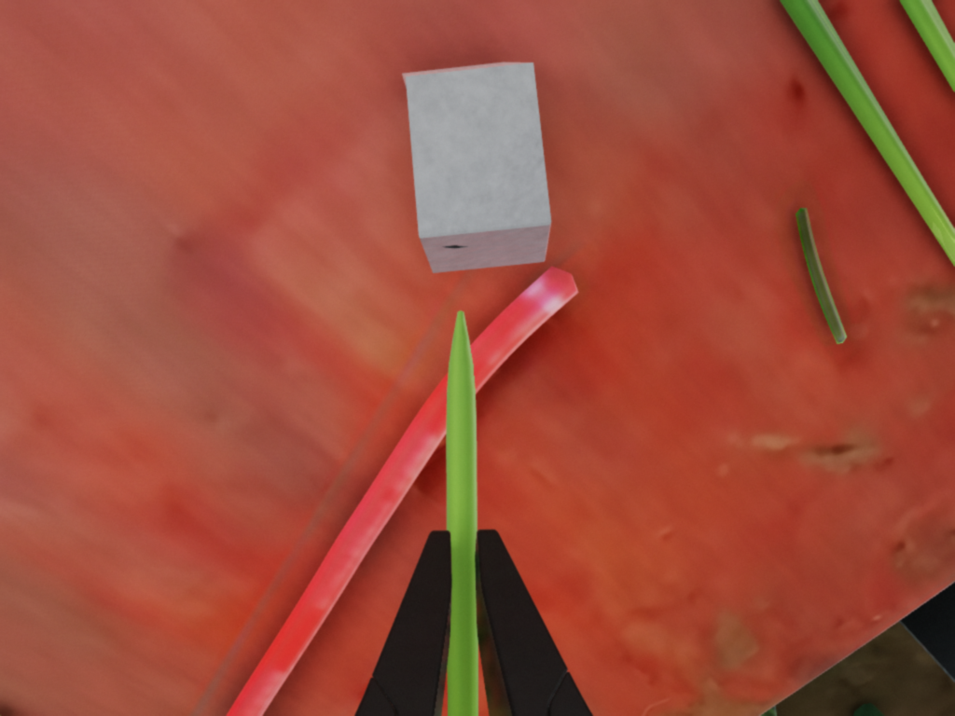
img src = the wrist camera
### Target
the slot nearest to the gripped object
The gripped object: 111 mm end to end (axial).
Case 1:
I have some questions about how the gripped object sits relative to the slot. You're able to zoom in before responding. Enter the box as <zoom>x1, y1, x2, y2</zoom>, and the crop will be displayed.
<zoom>350, 160, 660, 470</zoom>
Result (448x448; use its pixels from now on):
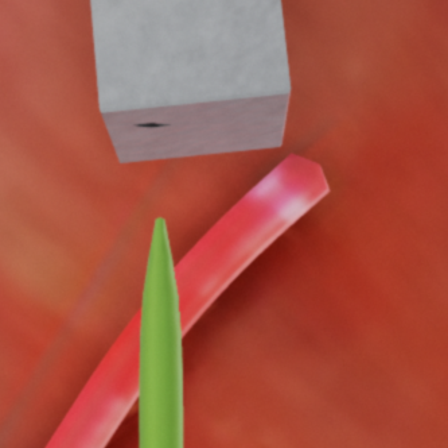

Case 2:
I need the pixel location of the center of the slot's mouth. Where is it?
[151, 125]

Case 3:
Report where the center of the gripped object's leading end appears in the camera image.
[160, 217]

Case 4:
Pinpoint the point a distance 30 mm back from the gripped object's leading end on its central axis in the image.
[161, 412]

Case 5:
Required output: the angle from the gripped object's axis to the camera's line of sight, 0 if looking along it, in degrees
74.8°

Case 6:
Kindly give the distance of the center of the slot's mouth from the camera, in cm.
17.2 cm

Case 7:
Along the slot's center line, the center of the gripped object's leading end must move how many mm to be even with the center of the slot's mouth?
15.7 mm

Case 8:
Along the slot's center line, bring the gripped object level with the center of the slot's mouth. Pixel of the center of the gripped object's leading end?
[151, 120]

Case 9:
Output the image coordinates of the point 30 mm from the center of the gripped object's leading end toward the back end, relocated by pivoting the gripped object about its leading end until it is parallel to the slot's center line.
[177, 411]

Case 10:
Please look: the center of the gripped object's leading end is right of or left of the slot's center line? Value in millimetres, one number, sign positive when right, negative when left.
0.1

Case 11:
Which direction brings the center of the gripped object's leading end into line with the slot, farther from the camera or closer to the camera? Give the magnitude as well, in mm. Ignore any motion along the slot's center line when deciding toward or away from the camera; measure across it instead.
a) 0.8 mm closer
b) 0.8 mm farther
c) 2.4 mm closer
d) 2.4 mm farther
d

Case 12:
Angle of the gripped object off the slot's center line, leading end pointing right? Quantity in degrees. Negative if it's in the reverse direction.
4.7

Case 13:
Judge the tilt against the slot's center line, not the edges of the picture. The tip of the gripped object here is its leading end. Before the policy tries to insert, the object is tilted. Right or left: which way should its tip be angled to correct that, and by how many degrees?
Left, 4.7 degrees

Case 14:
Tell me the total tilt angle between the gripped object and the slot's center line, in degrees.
5.3°
